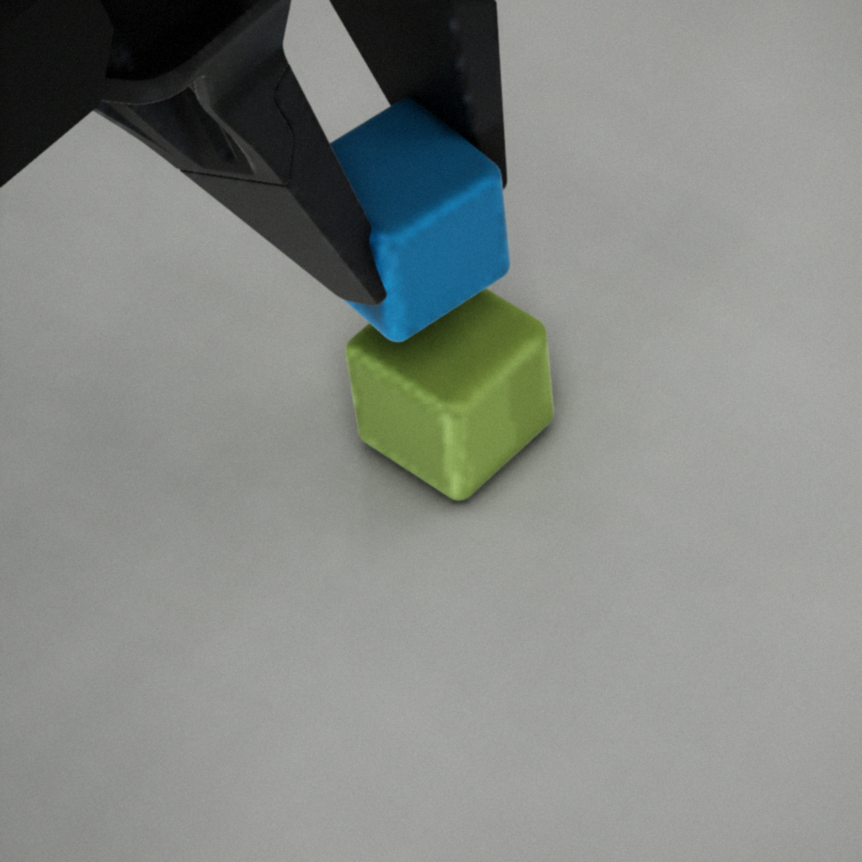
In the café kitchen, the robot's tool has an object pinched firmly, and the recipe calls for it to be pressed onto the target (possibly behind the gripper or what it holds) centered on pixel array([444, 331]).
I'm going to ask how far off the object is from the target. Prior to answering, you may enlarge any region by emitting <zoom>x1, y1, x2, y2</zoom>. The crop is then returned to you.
<zoom>100, 50, 580, 530</zoom>
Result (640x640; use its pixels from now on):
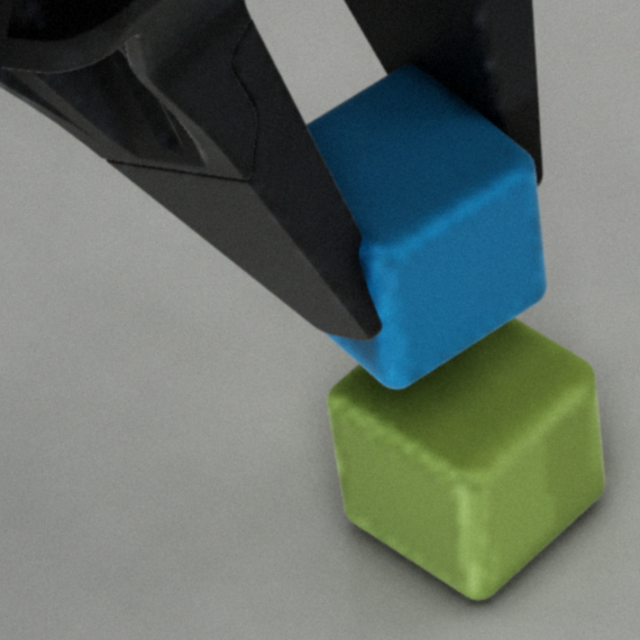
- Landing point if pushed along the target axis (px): x=421, y=353
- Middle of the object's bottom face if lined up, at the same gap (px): x=451, y=320
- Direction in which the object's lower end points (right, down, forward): [0.09, 0.65, 0.75]
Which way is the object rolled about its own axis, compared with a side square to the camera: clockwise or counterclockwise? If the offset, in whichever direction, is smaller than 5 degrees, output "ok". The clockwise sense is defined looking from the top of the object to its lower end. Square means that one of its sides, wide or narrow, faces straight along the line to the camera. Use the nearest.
Counterclockwise
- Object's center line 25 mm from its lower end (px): x=395, y=160
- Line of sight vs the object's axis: 44 degrees
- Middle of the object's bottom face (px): x=413, y=298
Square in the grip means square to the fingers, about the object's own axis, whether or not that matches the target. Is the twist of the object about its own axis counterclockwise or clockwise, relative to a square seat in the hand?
Clockwise
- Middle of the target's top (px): x=458, y=375
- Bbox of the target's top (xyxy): [322, 275, 596, 479]
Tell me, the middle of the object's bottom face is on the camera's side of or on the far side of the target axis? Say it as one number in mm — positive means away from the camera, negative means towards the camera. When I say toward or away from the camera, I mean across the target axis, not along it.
4.6
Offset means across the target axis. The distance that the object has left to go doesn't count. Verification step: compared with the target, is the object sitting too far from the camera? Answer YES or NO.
YES
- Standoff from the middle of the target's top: 10.6 mm
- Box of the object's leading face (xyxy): [275, 198, 553, 402]
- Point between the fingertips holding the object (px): x=439, y=249
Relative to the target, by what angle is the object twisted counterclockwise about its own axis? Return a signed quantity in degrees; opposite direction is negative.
-9
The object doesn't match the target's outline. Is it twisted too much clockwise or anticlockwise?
clockwise
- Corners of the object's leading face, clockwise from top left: x=275, y=296, x=431, y=198, x=553, y=300, x=395, y=402
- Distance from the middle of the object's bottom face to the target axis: 6.4 mm
